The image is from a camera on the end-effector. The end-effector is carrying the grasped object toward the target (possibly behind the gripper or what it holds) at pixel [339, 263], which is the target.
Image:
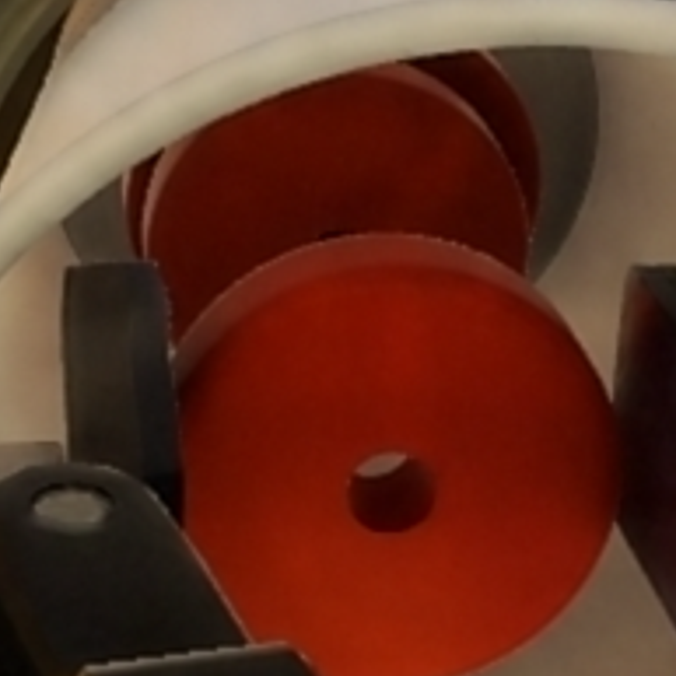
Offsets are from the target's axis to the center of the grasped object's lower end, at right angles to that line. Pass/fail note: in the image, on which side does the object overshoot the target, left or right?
Left

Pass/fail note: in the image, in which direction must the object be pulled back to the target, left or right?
Right

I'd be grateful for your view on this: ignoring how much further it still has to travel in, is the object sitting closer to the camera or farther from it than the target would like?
farther
